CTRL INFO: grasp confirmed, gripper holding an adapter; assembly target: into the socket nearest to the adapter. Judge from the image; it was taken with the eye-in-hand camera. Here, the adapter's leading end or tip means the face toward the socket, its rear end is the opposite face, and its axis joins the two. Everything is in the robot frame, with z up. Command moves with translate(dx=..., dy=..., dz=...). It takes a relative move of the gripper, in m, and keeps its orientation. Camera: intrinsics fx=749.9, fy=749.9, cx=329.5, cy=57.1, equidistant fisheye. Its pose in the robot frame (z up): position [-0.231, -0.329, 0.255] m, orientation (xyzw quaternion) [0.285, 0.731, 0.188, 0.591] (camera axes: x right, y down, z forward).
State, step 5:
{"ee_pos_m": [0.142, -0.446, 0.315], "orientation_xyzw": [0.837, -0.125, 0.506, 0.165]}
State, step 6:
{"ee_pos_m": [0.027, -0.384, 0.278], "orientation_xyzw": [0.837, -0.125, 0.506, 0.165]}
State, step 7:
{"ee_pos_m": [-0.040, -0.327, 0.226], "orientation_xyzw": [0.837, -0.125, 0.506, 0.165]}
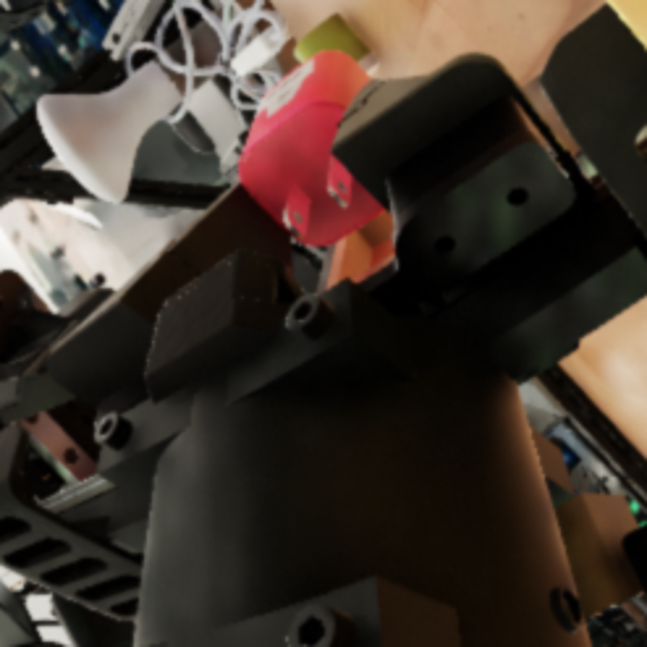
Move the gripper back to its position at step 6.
translate(dx=0.067, dy=-0.057, dz=0.052)
